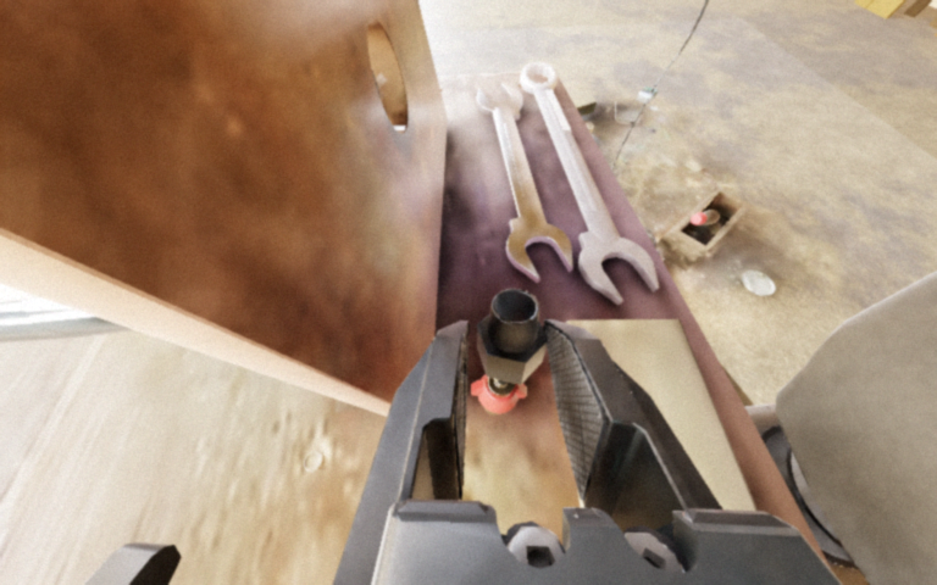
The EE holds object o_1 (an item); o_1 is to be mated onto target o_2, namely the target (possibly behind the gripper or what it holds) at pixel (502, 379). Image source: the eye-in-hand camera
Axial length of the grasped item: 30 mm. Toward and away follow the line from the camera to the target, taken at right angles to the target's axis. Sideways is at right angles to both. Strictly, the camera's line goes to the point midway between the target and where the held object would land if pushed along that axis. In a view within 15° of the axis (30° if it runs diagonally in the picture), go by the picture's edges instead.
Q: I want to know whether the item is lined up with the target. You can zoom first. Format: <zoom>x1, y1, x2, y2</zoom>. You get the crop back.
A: <zoom>450, 290, 580, 420</zoom>
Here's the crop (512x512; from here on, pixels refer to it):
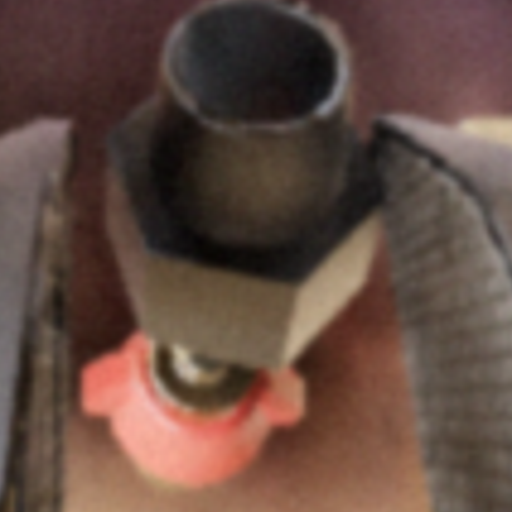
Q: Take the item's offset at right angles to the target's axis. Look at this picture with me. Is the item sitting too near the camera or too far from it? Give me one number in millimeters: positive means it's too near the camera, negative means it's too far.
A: -8 mm
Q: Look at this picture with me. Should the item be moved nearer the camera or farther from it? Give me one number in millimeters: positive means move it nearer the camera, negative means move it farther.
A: +8 mm
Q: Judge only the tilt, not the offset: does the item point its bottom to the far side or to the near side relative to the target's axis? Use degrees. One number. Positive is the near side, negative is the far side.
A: 11
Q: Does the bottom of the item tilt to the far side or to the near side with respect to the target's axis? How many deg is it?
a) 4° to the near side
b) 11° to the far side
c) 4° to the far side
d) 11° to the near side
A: d
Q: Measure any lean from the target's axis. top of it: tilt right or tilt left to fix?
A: right
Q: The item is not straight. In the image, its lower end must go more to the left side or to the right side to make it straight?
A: left
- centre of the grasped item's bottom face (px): (231, 257)
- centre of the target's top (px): (205, 349)
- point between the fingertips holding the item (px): (241, 100)
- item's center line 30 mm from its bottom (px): (258, 59)
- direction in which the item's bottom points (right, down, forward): [0.03, 0.67, 0.74]
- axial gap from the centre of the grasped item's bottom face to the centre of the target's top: 4 mm
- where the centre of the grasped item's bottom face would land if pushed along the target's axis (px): (228, 269)
